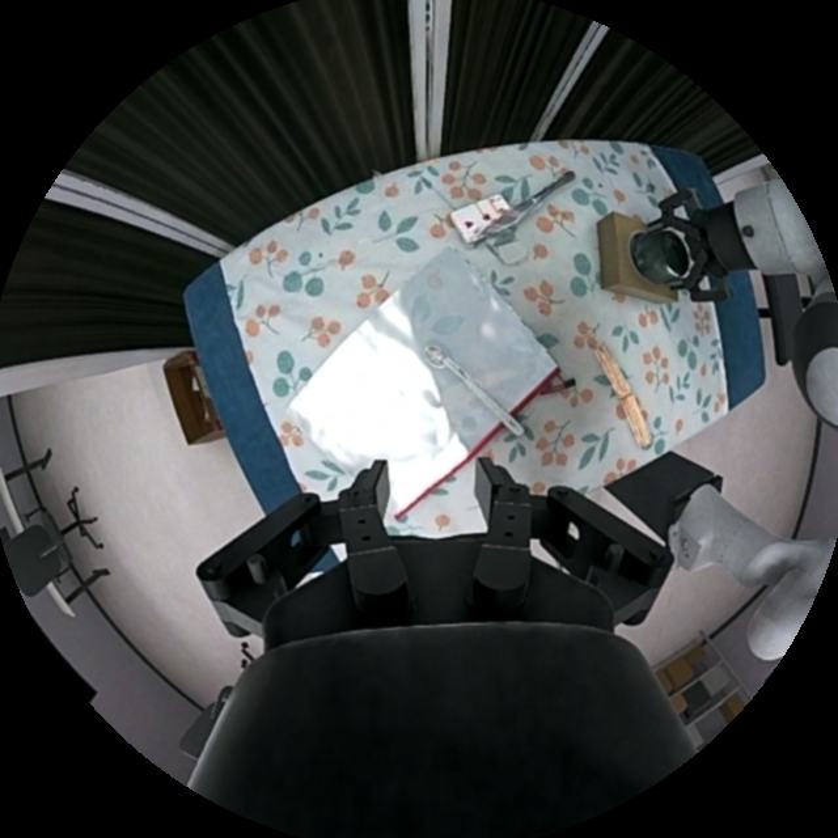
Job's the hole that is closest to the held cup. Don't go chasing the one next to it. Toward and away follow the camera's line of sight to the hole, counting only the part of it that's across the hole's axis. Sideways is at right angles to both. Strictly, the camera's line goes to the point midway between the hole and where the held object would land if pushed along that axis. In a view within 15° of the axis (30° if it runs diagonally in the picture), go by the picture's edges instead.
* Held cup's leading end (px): (653, 259)
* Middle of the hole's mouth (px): (649, 256)
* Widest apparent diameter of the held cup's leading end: 54 px
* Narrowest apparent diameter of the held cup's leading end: 31 px
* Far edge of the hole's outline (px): (663, 251)
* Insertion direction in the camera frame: [0.02, -0.22, 0.97]
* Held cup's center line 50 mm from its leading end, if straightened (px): (675, 251)
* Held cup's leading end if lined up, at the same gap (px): (654, 255)
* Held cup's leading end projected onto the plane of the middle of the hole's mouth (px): (648, 260)

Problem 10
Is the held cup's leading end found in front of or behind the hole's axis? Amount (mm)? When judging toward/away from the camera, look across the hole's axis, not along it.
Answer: Unclear from this view: somewhere between 11.0 mm in front and 2.0 mm behind. I'd look again from closer, or from another side.

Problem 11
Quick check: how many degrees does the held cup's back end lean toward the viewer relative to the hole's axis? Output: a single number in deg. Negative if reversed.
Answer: -2

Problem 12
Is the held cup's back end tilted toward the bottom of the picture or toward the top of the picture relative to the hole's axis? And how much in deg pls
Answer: Down, 1 degree
